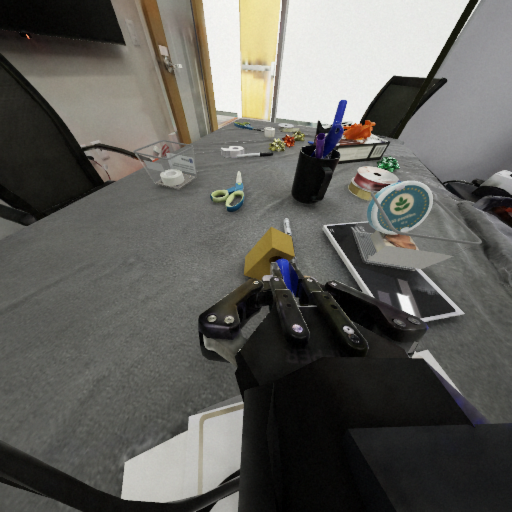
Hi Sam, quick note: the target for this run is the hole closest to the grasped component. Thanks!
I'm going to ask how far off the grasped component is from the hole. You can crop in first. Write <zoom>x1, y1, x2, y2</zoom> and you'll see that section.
<zoom>250, 210, 350, 310</zoom>
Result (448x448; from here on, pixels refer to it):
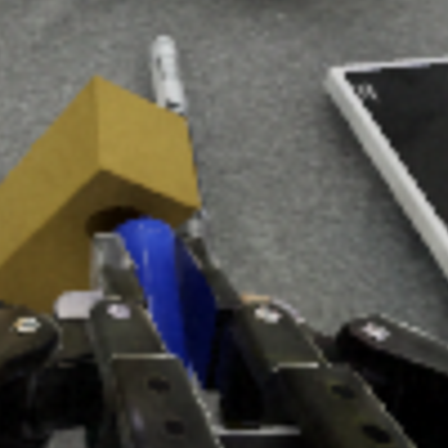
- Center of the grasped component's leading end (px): (141, 235)
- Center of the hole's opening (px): (117, 227)
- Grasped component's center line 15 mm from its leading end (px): (147, 281)
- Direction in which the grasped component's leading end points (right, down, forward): [0.01, -0.78, 0.63]
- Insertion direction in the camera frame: [0.03, -0.79, 0.62]
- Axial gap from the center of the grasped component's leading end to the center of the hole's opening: 6.0 mm
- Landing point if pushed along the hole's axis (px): (140, 218)
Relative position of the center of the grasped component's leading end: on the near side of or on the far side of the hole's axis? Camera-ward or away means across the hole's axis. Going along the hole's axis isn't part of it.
Near side
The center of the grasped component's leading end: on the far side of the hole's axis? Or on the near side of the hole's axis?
Near side
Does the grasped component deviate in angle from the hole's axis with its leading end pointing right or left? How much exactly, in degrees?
1 degree left
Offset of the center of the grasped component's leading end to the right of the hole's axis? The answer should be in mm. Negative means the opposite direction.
6.6
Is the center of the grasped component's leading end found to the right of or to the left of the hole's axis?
Right
